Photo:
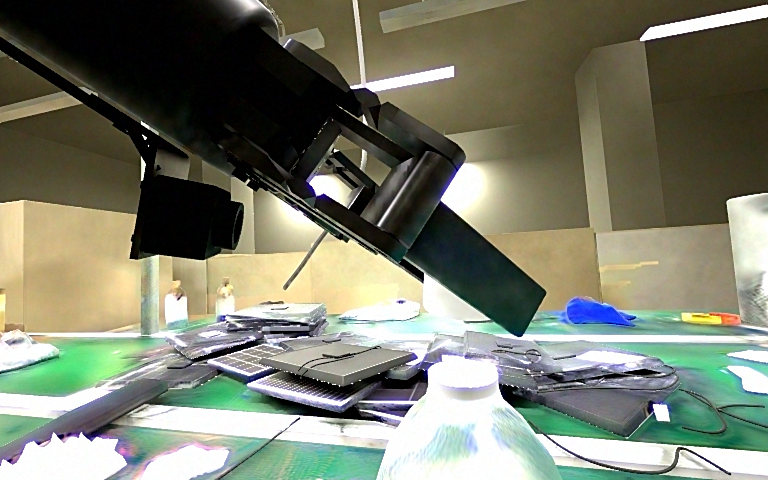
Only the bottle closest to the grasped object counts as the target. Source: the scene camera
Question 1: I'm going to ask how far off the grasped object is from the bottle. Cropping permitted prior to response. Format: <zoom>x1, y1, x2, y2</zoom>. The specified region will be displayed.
<zoom>390, 260, 550, 420</zoom>
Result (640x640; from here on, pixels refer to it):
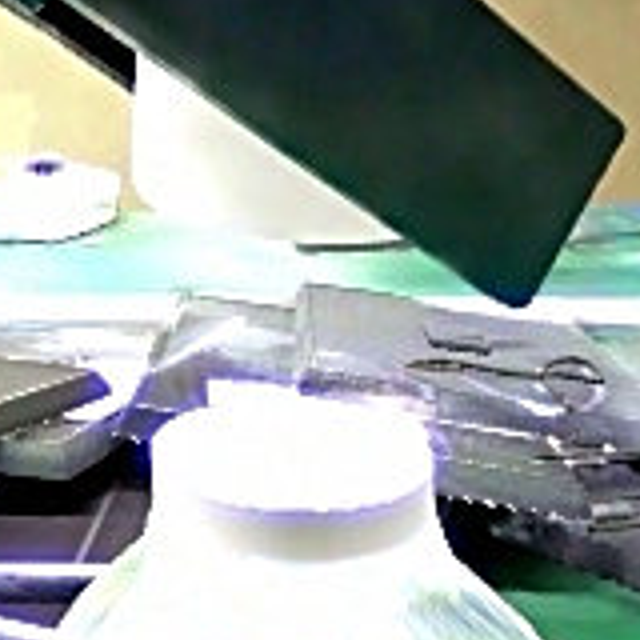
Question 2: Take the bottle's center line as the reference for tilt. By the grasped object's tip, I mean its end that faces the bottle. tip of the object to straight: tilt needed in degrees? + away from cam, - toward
-7°
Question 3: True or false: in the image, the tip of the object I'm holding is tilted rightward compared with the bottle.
False
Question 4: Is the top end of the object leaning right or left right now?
Right
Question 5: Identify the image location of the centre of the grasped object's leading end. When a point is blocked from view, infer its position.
(291, 190)
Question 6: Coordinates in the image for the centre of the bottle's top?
(287, 449)
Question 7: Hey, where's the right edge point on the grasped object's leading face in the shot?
(459, 200)
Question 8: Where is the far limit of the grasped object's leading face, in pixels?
(288, 149)
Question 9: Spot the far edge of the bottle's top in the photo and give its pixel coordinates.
(285, 400)
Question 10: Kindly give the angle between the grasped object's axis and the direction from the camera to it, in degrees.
73
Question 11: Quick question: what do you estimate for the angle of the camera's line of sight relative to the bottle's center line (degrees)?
69
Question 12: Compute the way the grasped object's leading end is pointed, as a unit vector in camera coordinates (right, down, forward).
[0.01, 1.00, 0.07]
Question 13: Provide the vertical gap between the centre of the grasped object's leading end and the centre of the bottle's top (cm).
2.80
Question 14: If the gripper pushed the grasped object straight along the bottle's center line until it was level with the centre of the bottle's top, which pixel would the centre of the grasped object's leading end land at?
(310, 443)
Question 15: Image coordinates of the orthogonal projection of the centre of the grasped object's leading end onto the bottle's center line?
(269, 193)
